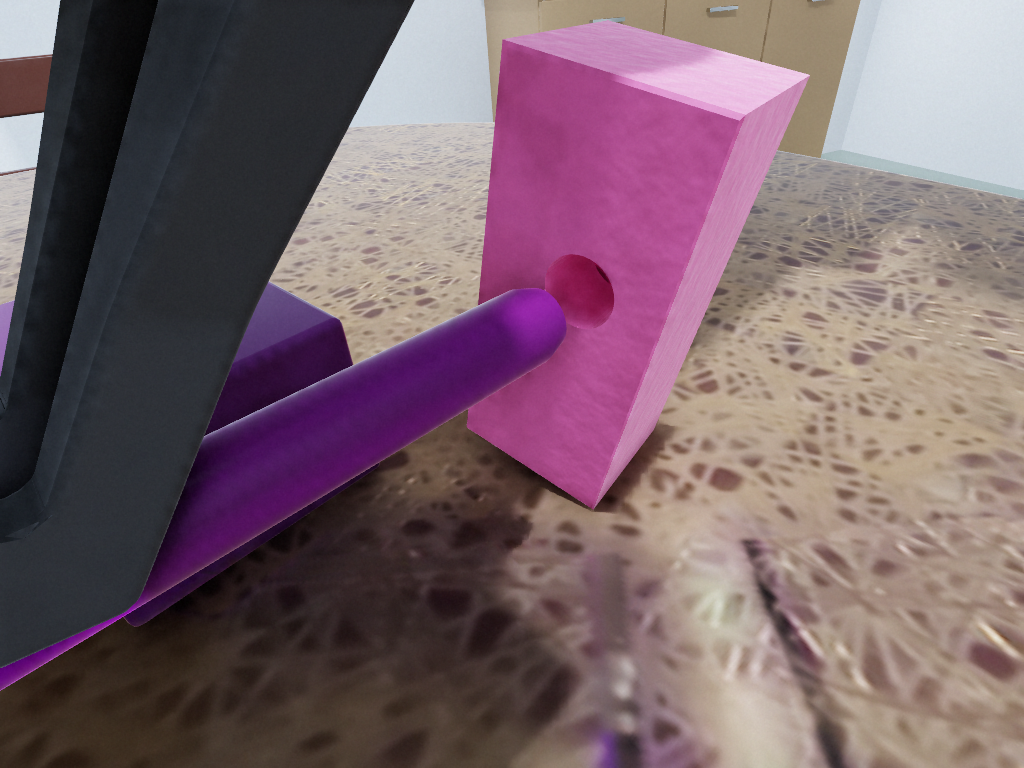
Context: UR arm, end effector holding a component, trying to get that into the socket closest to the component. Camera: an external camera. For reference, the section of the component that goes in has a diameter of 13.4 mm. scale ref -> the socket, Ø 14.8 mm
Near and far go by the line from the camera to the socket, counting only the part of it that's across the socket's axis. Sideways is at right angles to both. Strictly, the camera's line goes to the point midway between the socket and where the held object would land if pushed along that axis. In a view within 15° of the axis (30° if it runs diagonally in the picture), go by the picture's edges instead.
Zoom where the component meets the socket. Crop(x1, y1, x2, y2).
crop(200, 100, 690, 590)
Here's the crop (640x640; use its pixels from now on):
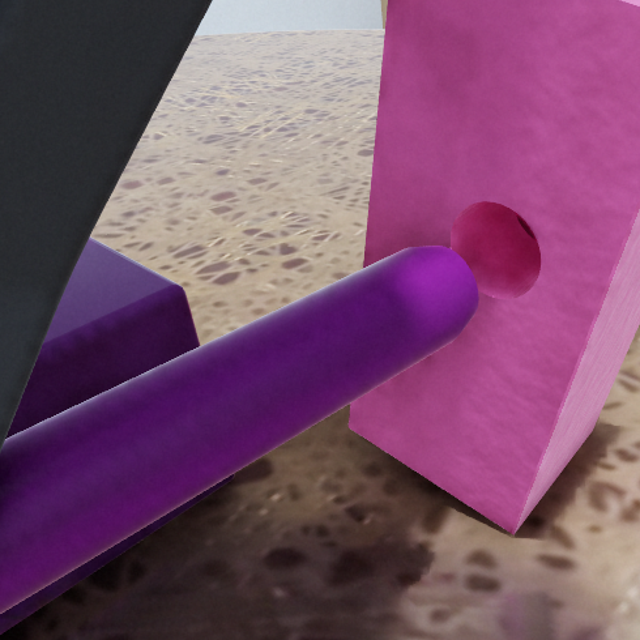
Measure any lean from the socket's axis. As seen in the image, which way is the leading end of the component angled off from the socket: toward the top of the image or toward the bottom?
bottom
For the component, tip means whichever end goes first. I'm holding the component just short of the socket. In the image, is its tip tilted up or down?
Down
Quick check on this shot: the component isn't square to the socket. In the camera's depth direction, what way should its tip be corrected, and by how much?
Away from the camera, 7°
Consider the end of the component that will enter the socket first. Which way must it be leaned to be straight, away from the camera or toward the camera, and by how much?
Away from the camera, 7°
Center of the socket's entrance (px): (494, 252)
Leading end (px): (447, 285)
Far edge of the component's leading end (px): (426, 303)
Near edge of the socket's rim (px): (528, 225)
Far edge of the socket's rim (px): (463, 276)
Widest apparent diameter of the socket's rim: 104 px
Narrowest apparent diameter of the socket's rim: 82 px
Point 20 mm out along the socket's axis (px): (411, 316)
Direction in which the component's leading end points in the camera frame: [0.72, -0.43, 0.54]
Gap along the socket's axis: 11 mm
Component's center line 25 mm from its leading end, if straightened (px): (321, 384)
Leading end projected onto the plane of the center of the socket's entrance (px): (491, 250)
